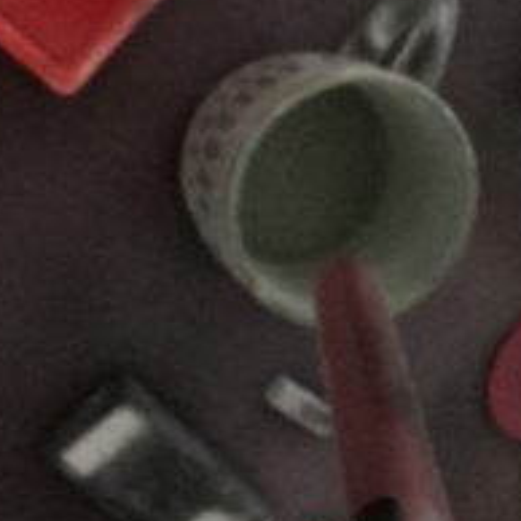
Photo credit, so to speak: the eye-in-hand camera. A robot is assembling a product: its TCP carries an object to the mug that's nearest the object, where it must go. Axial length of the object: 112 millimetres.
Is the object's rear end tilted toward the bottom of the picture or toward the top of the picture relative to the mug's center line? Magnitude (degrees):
8 degrees down
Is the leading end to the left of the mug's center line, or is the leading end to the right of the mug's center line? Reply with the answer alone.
left
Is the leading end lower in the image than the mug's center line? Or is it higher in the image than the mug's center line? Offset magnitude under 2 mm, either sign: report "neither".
lower
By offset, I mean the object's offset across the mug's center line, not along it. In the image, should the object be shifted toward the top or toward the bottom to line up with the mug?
Toward the top
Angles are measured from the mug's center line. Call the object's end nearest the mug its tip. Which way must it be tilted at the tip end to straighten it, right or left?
left
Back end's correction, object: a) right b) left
a
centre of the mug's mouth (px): [359, 205]
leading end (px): [346, 285]
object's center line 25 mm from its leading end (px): [357, 336]
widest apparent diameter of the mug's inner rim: 249 px
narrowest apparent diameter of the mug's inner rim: 222 px
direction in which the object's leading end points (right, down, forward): [-0.16, -0.61, 0.77]
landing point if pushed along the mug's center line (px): [277, 223]
